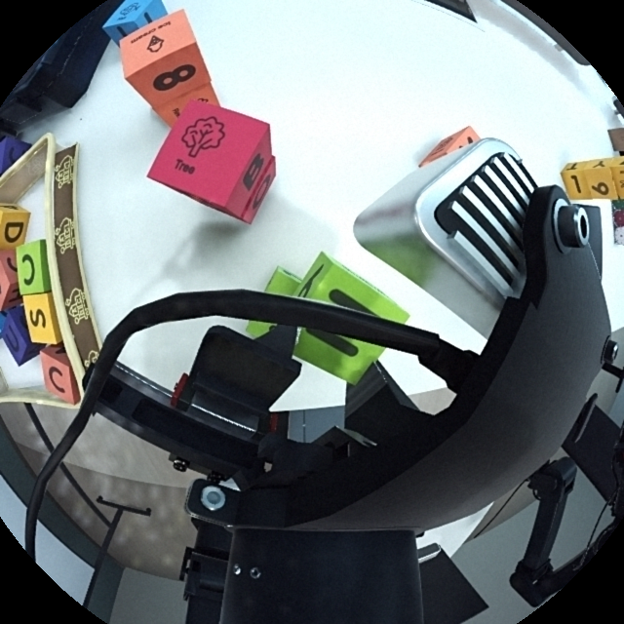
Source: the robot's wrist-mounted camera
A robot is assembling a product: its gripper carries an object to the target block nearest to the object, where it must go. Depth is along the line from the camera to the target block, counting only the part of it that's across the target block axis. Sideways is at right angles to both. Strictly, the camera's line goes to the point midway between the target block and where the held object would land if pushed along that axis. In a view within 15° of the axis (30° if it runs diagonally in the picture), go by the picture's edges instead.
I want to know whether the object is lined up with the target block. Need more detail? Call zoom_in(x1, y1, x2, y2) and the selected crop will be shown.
zoom_in(170, 170, 420, 420)
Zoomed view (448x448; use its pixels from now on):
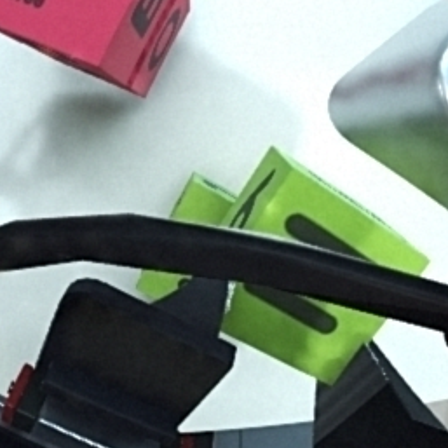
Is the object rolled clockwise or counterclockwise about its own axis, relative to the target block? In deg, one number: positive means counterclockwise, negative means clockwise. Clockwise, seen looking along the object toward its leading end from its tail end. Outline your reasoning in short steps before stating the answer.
Across its leading end, its midline runs from [254, 286] to [327, 180]
Matched to the target block, that would run from [256, 287] to [326, 179]
So it's rolled about 1° clockwise
So: -1
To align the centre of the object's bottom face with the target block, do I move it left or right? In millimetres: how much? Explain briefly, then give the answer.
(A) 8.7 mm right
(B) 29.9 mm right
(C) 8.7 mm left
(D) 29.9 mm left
Leading end at [290, 235], target block at [218, 265]
Gap along the axis ≈ 9.0 mm
Pushed straight on, it lands at [285, 230]
Its miss has a component of 76.2 px right
Scale that way ≈ 2.55 px/mm
Offset = 76.2 / 2.55 = 29.9 mm
So: D
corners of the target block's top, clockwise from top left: [193, 179], [303, 241], [240, 342], [133, 288]
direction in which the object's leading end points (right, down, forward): [-0.08, -0.35, 0.94]
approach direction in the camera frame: [-0.12, -0.25, 0.96]
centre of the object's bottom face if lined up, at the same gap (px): [219, 271]
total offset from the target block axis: 30.0 mm
